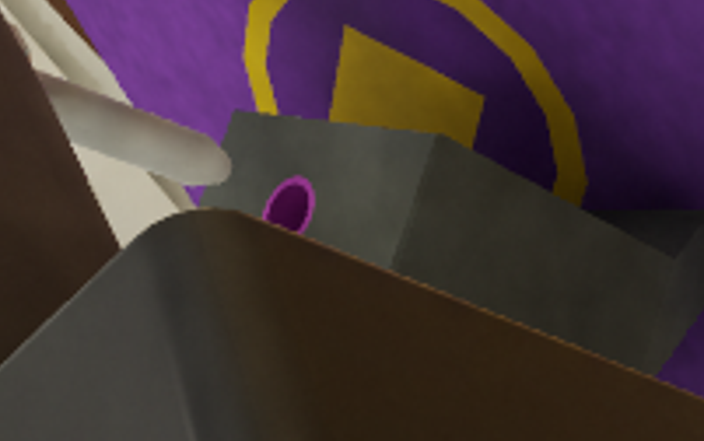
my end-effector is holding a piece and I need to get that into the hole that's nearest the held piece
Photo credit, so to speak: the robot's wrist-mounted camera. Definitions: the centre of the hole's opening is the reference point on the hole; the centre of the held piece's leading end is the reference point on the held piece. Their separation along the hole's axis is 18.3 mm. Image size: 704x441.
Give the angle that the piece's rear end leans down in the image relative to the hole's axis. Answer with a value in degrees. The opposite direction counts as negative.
5

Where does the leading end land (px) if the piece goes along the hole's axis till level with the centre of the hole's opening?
(344, 229)

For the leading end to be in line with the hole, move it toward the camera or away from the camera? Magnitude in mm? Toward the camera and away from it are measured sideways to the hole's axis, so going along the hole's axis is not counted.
Away, 11.3 mm

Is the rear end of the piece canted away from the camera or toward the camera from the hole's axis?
Toward

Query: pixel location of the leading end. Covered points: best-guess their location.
(223, 169)

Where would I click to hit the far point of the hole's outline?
(271, 204)

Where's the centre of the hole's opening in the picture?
(287, 212)

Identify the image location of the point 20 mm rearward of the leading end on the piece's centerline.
(84, 117)

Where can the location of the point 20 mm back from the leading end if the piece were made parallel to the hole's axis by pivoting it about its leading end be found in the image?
(80, 98)
